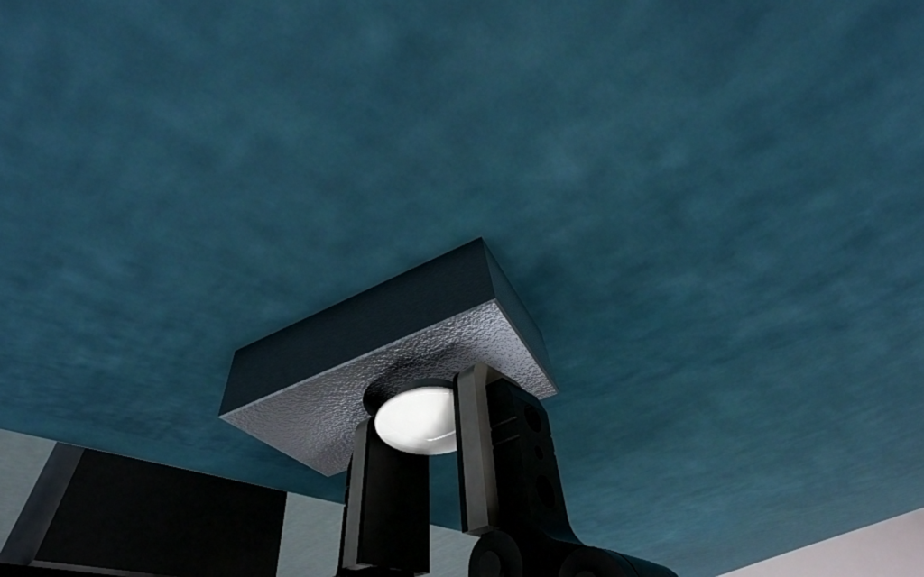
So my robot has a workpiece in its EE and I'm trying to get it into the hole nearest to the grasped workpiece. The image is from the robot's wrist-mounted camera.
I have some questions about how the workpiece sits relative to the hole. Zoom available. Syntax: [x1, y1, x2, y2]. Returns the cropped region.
[290, 280, 530, 520]
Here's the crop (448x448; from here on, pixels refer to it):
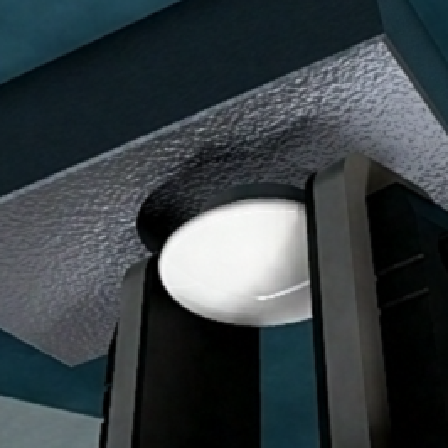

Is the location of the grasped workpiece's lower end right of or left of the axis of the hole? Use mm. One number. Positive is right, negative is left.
3.4

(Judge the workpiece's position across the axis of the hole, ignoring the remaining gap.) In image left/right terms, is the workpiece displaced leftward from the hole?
No

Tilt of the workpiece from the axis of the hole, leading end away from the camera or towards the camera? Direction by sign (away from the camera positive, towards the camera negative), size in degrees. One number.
3

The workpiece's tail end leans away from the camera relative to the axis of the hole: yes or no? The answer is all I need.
No

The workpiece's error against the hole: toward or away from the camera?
Toward
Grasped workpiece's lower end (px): x=263, y=224
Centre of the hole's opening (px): x=241, y=221
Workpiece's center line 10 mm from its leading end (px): x=264, y=285
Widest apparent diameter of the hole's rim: 207 px
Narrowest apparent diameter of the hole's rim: 114 px
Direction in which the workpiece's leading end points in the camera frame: [-0.06, -0.66, 0.75]

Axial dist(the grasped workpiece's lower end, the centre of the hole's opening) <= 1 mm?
No
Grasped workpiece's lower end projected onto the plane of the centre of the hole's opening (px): x=259, y=172
